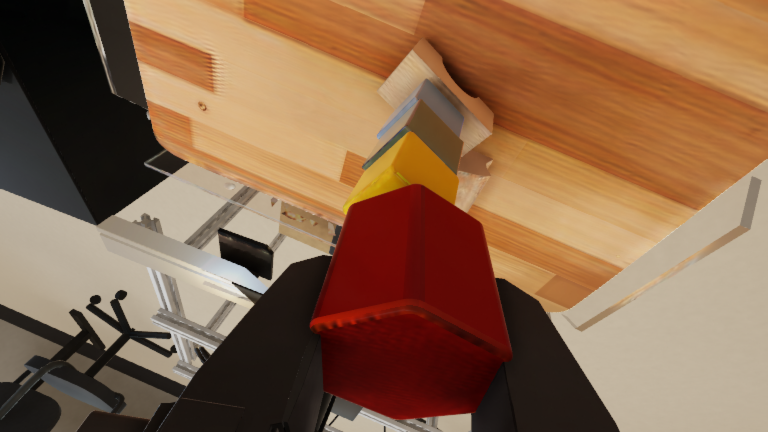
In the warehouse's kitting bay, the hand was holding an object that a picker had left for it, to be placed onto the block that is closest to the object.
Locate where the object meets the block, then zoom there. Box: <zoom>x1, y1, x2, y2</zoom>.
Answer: <zoom>260, 52, 640, 432</zoom>
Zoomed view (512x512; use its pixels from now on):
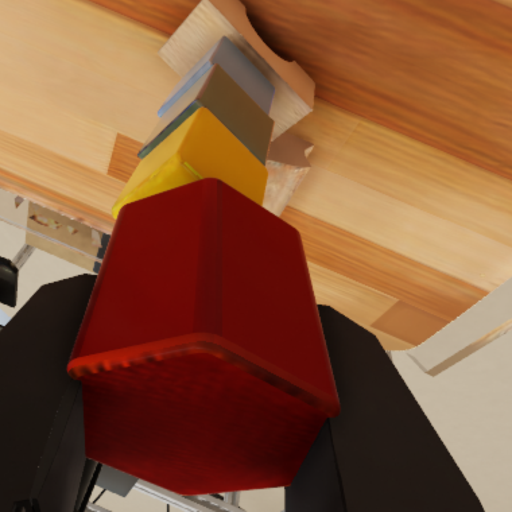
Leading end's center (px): (202, 256)
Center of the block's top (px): (179, 223)
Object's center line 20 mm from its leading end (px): (198, 326)
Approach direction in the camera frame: [0.28, -0.62, 0.73]
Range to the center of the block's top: 11.7 cm
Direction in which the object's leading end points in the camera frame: [0.10, -0.58, 0.81]
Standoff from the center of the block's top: 16.5 mm
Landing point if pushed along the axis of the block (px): (217, 211)
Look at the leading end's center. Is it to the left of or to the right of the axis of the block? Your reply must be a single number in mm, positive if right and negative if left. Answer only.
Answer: 7.9
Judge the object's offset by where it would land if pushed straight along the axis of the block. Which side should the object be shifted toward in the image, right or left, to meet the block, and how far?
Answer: Left, 7.9 mm
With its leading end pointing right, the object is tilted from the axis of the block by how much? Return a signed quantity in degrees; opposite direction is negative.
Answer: -9
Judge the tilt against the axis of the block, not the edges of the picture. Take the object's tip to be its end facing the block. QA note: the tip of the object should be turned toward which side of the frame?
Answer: Right
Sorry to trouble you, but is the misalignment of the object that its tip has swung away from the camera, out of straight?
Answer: Yes
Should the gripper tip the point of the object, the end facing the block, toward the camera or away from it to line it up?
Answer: Toward the camera
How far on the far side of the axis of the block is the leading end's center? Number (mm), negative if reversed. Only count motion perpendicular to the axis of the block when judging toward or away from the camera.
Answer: -8.1
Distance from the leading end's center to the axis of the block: 11.3 mm
